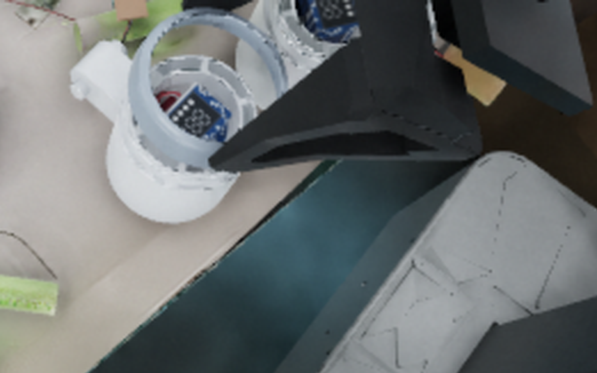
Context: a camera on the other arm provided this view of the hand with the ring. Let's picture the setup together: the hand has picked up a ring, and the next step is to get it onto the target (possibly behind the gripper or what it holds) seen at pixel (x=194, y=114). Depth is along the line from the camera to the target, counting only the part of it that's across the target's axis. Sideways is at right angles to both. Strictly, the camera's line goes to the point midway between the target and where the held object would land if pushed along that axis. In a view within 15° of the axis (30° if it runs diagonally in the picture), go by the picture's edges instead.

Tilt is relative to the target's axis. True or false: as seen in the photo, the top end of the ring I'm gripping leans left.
False

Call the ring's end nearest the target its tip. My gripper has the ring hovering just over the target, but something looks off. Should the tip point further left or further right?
Further right.

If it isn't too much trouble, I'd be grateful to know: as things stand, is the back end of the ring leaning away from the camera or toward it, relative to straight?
Away

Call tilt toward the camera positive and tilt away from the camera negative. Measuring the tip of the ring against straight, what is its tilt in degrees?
+3°

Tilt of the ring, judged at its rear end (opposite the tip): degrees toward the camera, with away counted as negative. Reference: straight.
-3°
